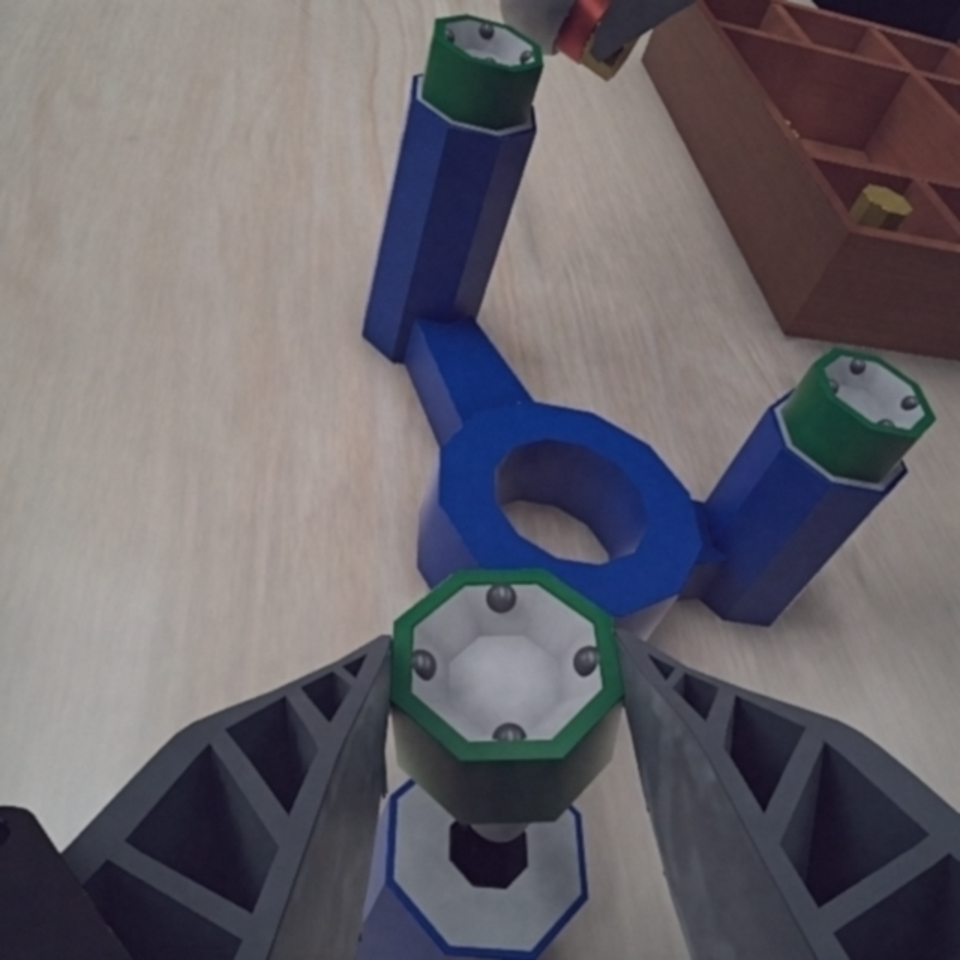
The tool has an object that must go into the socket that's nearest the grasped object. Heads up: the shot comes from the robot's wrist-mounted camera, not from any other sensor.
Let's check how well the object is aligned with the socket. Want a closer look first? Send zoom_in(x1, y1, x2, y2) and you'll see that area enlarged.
zoom_in(340, 650, 600, 910)
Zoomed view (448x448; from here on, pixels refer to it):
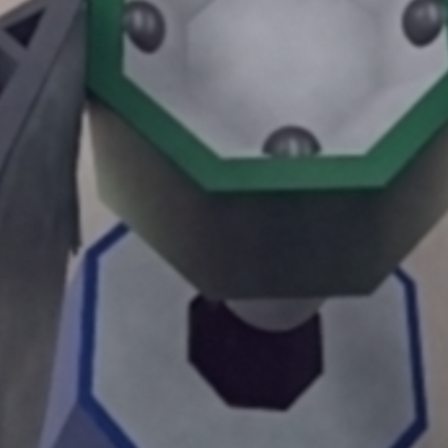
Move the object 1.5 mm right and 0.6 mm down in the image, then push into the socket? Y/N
No. Swing the object's tail end 15° right and 3° down in the image, pivoting on its leading end. Then make that move, and guide it straight in.
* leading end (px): (274, 282)
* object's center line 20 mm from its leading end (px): (278, 176)
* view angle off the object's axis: 26°
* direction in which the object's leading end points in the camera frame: [0.00, 0.72, 0.69]
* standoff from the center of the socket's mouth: 12.3 mm
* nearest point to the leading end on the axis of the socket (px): (288, 290)
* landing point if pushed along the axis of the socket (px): (241, 330)
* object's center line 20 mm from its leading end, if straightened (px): (335, 191)
